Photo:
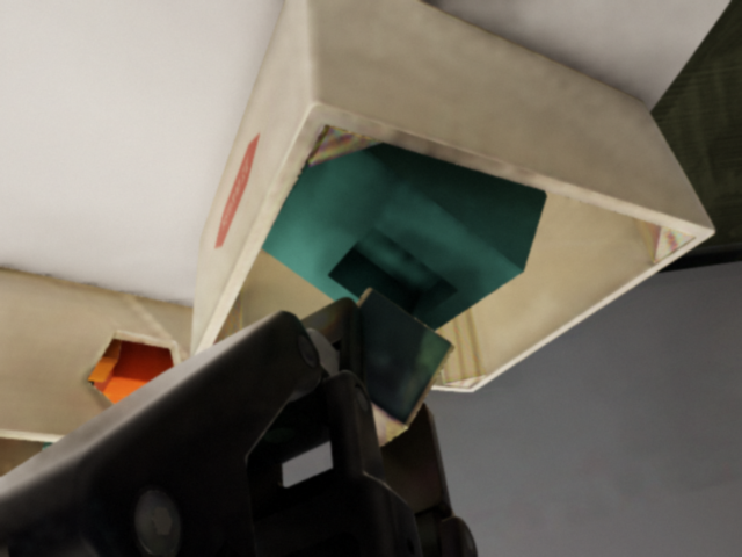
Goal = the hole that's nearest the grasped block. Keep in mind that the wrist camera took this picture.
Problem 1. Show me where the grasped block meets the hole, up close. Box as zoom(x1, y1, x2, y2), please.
zoom(280, 150, 570, 440)
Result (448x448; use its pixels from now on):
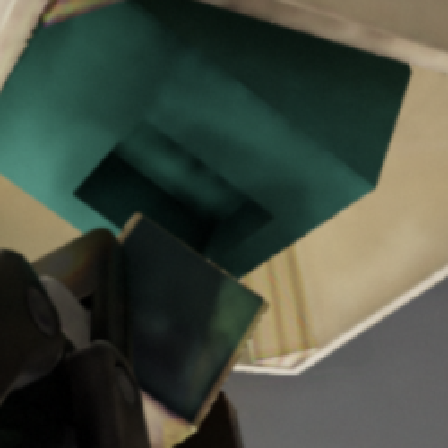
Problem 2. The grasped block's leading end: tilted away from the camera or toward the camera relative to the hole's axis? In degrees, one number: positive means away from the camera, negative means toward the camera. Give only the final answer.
-8
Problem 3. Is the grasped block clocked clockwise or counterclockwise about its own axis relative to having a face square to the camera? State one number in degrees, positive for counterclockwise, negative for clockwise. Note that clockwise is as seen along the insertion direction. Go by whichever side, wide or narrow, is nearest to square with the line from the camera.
-2
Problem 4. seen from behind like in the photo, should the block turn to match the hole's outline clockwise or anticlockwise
clockwise
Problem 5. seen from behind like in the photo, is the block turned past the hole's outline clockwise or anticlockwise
anticlockwise
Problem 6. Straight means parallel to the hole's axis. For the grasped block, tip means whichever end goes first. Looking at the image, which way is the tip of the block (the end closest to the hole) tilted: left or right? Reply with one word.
right
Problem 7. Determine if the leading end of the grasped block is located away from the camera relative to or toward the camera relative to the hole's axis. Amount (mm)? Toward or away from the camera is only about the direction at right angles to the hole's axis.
1.7 mm away
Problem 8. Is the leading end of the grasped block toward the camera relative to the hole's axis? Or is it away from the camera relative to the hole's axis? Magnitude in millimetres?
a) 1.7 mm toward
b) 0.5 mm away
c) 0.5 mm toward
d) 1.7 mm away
d
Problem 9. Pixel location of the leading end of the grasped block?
(181, 284)
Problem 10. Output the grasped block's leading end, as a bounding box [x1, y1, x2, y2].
[105, 208, 272, 349]
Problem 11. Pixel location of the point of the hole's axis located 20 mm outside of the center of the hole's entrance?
(128, 277)
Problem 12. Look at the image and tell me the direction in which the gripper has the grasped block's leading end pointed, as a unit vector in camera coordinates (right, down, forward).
[0.52, -0.69, 0.50]
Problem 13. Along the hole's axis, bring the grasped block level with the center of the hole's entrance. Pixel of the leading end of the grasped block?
(207, 231)
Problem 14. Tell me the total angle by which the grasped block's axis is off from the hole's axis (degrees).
11
